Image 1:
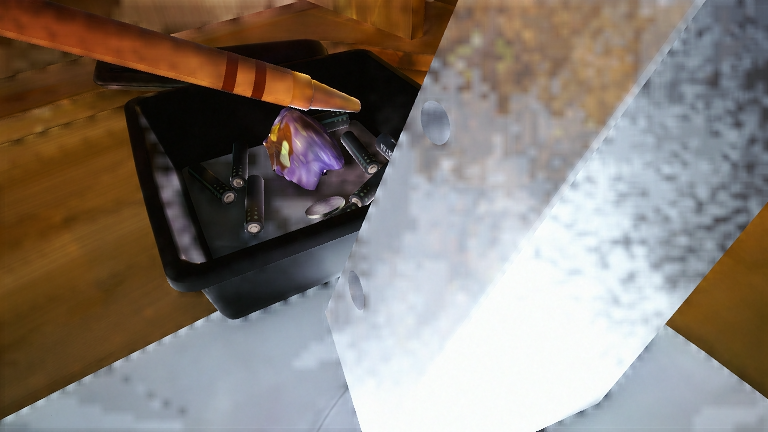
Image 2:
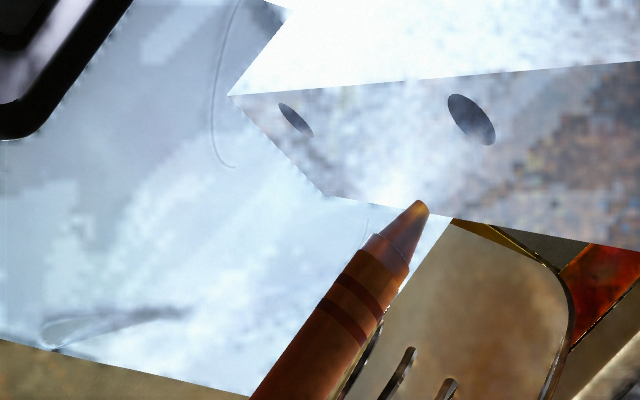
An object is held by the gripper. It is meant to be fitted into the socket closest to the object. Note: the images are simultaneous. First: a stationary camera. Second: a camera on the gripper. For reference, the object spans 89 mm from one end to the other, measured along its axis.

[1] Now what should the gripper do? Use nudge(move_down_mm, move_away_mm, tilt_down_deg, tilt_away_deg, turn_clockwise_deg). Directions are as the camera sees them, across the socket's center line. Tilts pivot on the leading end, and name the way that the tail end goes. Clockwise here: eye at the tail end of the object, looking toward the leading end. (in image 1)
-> nudge(0.2, 0.6, 3, -5, 0)
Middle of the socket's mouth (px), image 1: (434, 122)
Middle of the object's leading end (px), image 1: (358, 106)
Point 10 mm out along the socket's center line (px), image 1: (397, 114)
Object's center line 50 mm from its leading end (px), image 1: (63, 27)
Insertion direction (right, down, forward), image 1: [0.87, 0.05, 0.49]
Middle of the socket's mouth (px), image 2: (471, 120)
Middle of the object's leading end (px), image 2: (423, 206)
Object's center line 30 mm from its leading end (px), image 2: (324, 348)
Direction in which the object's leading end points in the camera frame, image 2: [0.58, -0.73, 0.36]
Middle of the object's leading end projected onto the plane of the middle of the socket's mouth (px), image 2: (474, 122)
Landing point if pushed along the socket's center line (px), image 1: (436, 121)
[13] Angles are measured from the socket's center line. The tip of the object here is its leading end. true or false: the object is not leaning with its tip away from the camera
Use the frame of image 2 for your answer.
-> false
